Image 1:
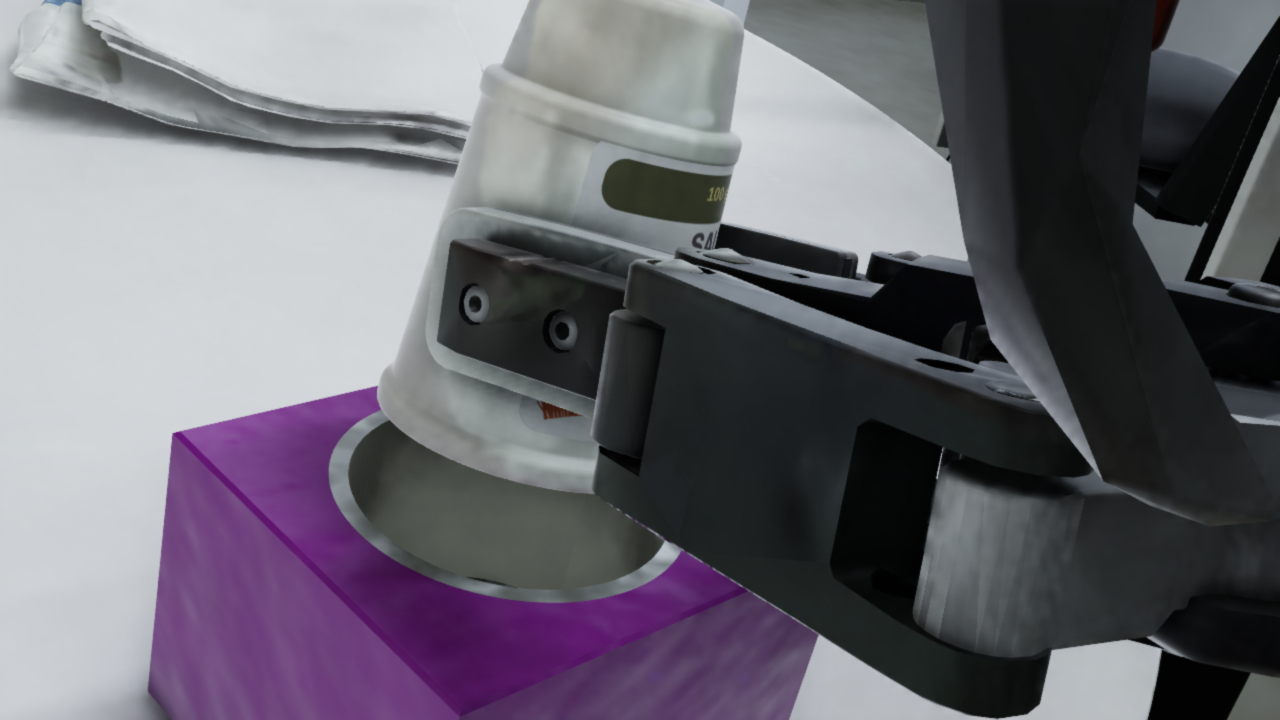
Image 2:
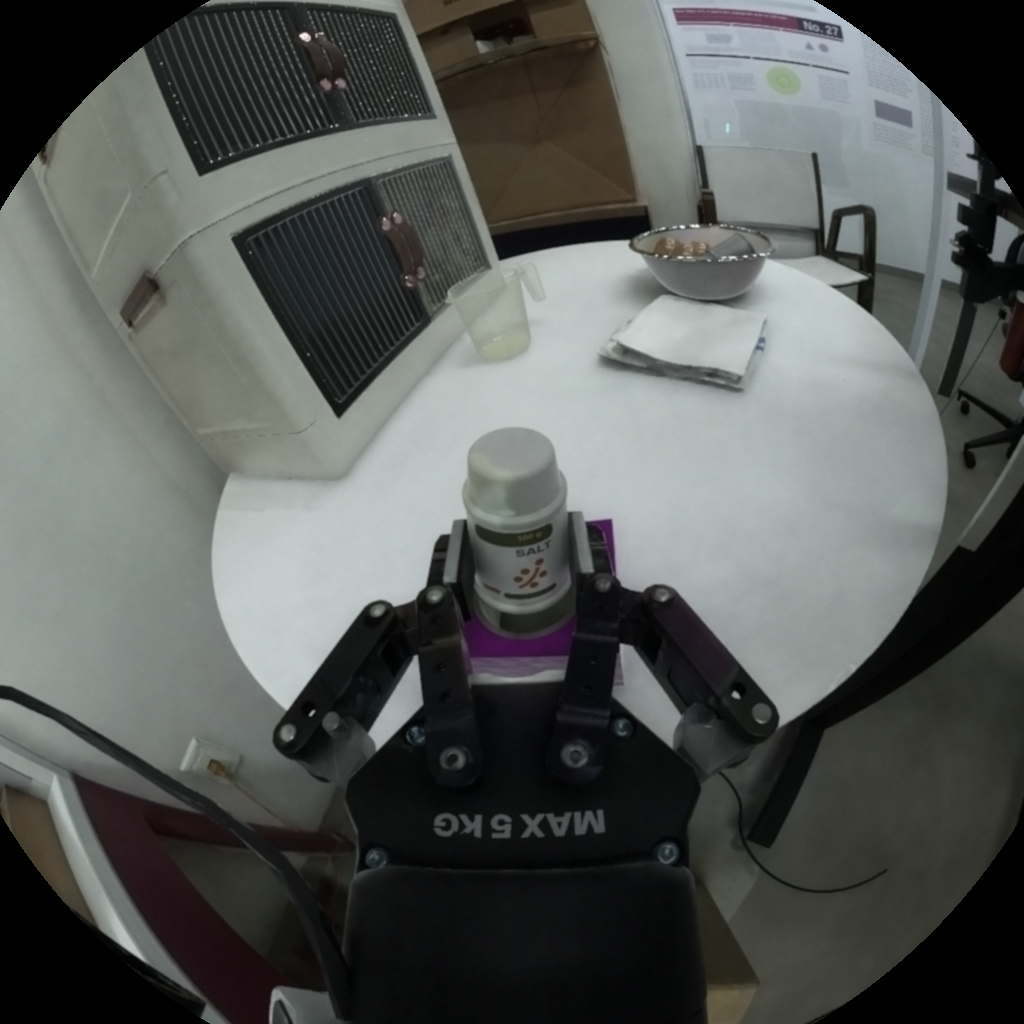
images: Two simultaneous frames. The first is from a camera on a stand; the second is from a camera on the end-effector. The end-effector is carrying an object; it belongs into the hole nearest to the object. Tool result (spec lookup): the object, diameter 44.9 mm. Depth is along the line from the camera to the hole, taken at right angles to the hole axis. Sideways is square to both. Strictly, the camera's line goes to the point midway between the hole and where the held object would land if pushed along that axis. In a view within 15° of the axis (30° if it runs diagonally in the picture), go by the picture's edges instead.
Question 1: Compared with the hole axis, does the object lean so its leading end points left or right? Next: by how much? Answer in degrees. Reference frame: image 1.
left, 2.2°
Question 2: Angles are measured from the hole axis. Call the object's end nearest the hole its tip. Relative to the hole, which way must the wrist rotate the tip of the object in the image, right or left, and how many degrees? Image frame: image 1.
Right, 2.2 degrees
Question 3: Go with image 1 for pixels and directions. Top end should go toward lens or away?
toward
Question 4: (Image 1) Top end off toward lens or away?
away
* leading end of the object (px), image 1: (522, 434)
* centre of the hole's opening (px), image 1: (511, 489)
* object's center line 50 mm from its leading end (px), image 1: (607, 110)
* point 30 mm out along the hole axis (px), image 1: (549, 316)
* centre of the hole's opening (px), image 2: (527, 584)
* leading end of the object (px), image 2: (522, 573)
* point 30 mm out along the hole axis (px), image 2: (510, 548)
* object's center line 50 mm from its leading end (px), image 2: (514, 486)
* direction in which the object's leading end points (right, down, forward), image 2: [0.08, 0.73, 0.68]
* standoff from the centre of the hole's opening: 0.0097 m
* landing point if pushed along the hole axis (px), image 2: (528, 583)
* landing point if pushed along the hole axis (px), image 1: (510, 487)
